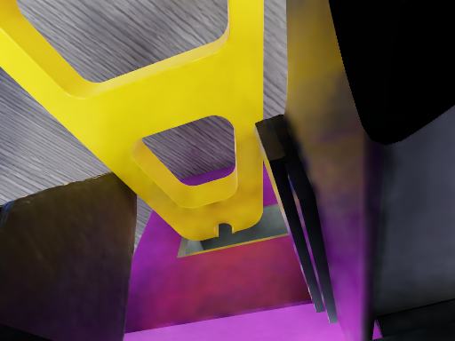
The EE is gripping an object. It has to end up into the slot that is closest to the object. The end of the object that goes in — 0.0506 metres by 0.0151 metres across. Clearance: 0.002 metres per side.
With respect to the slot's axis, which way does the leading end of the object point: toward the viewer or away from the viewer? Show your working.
If it were straight, the object would be seen about 54° from end-on
It's seen about 50° from end-on
Its back end leans 54 - 50 = 4° toward the viewer, so its leading end points away from the viewer
Final answer: away
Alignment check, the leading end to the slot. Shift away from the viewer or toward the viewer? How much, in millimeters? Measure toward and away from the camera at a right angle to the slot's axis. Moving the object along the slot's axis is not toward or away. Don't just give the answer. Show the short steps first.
Leading end at [225, 223], slot at [249, 225]
Gap along the axis ≈ 0.8 mm
Pushed straight in, it lands at [226, 224]
Its miss has a component of 9.3 px away from the viewer
Scale that way ≈ 1.43 px/mm
Offset = 9.3 / 1.43 = 6.5 mm
Final answer: toward, 6.5 mm
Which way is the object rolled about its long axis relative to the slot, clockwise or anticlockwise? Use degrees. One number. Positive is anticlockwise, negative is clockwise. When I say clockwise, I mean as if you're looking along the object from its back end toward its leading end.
+3
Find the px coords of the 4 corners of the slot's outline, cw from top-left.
[191, 224], [310, 197], [319, 226], [184, 254]
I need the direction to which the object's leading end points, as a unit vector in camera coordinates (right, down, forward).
[0.32, 0.79, 0.53]
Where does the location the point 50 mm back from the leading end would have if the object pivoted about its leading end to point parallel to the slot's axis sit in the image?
[182, 118]
